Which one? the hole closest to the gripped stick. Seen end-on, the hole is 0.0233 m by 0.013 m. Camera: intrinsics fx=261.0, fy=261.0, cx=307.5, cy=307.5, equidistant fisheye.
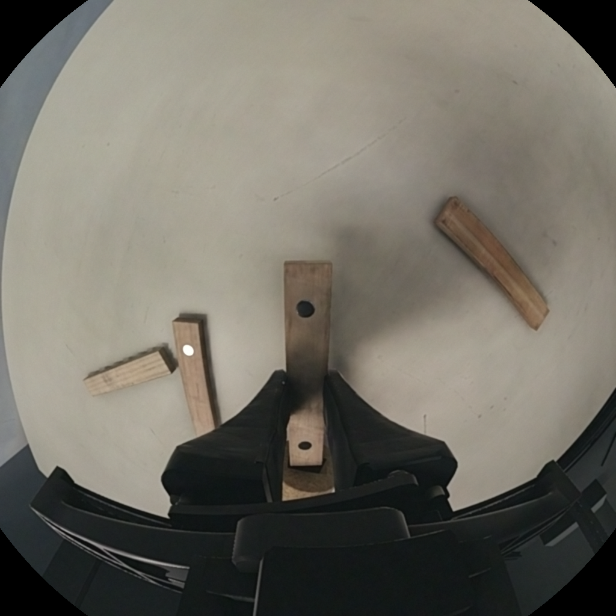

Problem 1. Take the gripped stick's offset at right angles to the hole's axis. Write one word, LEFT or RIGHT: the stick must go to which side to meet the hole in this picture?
RIGHT
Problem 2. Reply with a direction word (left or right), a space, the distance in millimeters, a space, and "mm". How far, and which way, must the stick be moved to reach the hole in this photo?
right 1.6 mm
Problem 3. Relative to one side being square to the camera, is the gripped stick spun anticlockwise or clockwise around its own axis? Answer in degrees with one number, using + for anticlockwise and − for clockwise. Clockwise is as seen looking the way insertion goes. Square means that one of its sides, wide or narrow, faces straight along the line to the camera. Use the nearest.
1.8
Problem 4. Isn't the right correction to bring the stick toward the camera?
No
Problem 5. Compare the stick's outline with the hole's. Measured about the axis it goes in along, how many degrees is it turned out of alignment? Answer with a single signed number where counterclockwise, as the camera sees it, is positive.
+4.6 degrees
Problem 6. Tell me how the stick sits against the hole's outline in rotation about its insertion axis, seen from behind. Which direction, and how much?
Counterclockwise, 4.6 degrees
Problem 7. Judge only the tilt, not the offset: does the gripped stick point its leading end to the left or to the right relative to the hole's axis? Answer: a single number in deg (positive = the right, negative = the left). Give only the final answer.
13.3
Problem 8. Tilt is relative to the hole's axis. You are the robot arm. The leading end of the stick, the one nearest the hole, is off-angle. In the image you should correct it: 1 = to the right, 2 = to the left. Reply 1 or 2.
2
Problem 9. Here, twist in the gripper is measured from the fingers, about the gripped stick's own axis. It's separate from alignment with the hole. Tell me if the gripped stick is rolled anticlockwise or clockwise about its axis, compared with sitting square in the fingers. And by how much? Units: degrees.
0.3° anticlockwise
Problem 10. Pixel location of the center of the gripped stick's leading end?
(305, 461)
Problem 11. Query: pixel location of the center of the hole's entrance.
(307, 463)
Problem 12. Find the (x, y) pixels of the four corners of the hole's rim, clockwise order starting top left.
(289, 451), (326, 458), (326, 475), (287, 468)
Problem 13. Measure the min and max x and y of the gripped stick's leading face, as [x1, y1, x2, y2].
[290, 455, 321, 465]
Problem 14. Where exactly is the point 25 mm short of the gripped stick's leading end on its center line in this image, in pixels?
(306, 431)
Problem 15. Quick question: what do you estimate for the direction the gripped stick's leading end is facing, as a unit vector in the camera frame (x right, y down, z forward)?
[-0.01, 0.95, 0.31]
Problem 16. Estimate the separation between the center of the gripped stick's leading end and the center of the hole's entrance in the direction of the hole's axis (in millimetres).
5.0
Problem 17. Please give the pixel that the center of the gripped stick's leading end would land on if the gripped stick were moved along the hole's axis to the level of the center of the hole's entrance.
(303, 465)
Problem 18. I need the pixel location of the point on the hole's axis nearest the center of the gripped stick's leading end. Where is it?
(310, 458)
